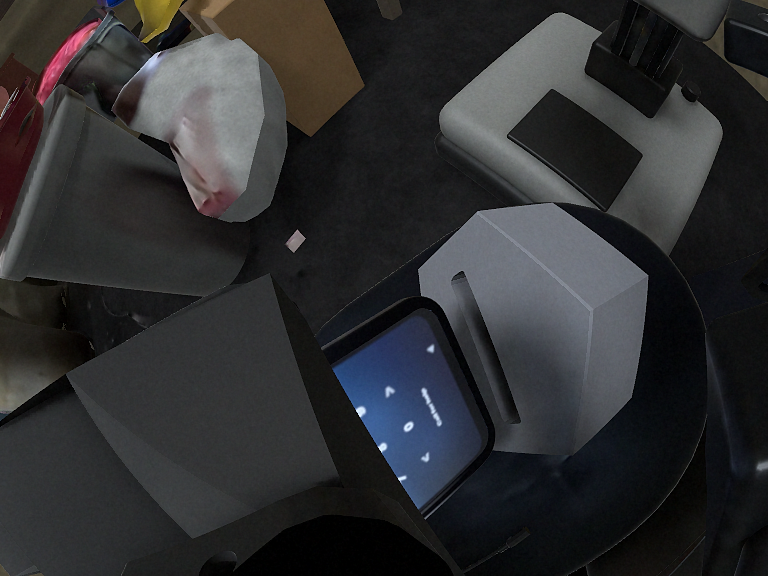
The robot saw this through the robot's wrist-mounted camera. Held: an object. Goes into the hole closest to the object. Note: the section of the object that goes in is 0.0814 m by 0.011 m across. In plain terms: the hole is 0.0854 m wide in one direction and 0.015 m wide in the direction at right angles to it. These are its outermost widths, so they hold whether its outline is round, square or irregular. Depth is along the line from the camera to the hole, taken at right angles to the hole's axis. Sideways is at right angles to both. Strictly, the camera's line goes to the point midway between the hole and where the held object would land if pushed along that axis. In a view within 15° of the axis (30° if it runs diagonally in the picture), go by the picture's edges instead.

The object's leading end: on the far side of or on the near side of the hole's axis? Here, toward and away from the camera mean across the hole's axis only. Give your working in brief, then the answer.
Leading end at [465, 371], hole at [485, 349]
Gap along the axis ≈ 29.8 mm
Pushed straight in, it lands at [514, 349]
Its miss has a component of 26.2 px to the near side
Scale that way ≈ 1.27 px/mm
Offset = 26.2 / 1.27 = 20.6 mm
Answer: Near side

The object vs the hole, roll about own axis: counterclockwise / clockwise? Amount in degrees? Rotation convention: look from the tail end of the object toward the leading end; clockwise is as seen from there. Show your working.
Across its leading end, its midline runs from [433, 301] to [491, 430]
Matched to the hole, that would run from [422, 306] to [504, 431]
So it's rolled about 15° clockwise
Answer: Clockwise, 15 degrees

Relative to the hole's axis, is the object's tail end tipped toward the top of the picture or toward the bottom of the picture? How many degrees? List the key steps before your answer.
Leading end at [465, 371]
30 mm back along its center line: [414, 415]
If it were straight, that would be at [403, 398]
The difference has a component of 19.9 px toward the bottom of the picture
At about 2.59 px/mm, that's 19.9 / 2.59 = 7.7 mm
Its tail end leans asin(7.7 / 30) = 15° that way, so its leading end points toward the top of the picture
Answer: Down, 15 degrees

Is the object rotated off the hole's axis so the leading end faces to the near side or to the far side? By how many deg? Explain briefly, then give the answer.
If it were straight, the object would be seen about 58° from end-on
It's seen about 57° from end-on
Its tail end leans 58 - 57 = 1° to the near side, so its leading end points to the far side
Answer: Far side, 1 degree

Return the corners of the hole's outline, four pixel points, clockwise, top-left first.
[449, 279], [462, 269], [522, 423], [504, 424]

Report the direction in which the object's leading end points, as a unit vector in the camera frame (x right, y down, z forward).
[0.76, -0.43, 0.49]

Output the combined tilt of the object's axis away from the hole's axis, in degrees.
15 degrees
